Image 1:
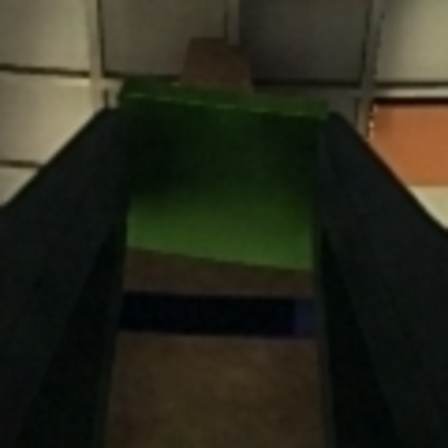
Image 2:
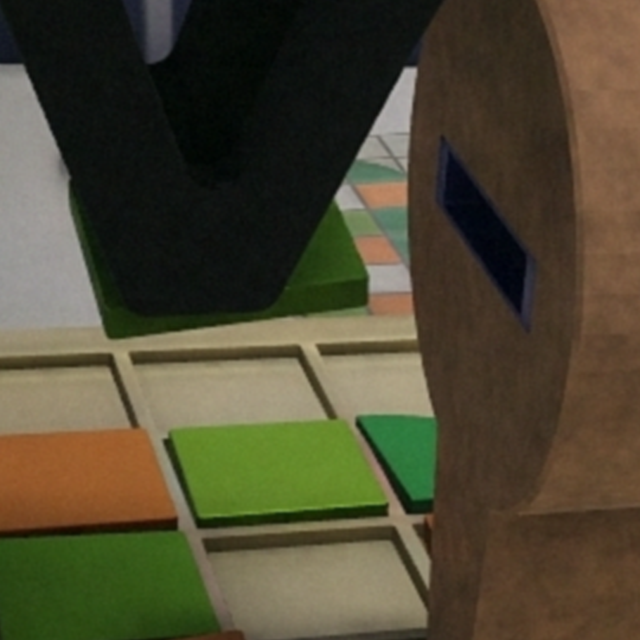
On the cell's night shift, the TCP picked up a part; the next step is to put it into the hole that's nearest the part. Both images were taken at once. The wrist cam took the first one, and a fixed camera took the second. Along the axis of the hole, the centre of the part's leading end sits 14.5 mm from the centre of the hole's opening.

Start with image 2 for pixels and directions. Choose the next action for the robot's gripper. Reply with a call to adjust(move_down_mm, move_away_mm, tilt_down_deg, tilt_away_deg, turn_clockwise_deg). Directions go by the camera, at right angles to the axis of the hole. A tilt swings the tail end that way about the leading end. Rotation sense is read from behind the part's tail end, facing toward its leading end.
adjust(0.8, -2.8, -5, -3, -7)

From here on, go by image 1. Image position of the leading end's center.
(220, 251)

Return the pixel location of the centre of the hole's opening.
(199, 314)

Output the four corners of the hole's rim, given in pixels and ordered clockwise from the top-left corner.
(104, 292), (297, 300), (298, 335), (98, 326)

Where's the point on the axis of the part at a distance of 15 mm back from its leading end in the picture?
(223, 168)

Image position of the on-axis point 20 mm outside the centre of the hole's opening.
(199, 226)

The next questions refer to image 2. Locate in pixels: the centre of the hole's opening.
(483, 229)

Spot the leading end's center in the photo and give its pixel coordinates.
(341, 225)

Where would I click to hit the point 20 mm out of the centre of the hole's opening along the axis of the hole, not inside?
(295, 234)

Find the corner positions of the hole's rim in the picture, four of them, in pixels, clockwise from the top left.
(448, 149), (527, 256), (521, 316), (443, 205)

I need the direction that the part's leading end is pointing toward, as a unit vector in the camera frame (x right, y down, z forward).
[0.94, -0.13, 0.31]

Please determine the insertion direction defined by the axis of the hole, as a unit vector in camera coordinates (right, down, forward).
[0.93, -0.05, 0.37]

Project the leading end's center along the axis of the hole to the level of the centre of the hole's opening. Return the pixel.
(475, 222)

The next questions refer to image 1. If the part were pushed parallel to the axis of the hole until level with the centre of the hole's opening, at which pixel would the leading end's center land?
(218, 313)
